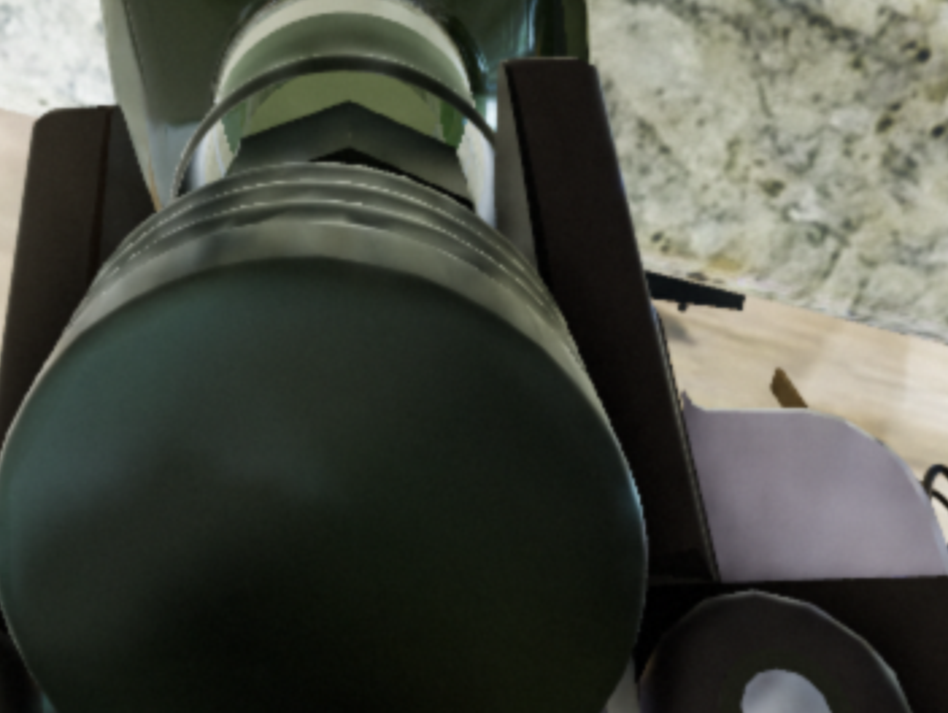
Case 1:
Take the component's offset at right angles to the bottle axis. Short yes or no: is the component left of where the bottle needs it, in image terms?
Yes
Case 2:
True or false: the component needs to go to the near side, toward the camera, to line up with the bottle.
False
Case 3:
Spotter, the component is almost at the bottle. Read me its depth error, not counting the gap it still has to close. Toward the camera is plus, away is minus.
+2.7 mm
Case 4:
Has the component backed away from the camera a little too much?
No
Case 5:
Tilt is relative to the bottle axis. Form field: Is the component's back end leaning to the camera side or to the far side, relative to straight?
The back end leans 3° to the camera side.
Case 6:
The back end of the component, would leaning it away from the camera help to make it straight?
Yes
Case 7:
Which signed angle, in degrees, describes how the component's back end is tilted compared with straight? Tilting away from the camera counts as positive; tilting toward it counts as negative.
-3°
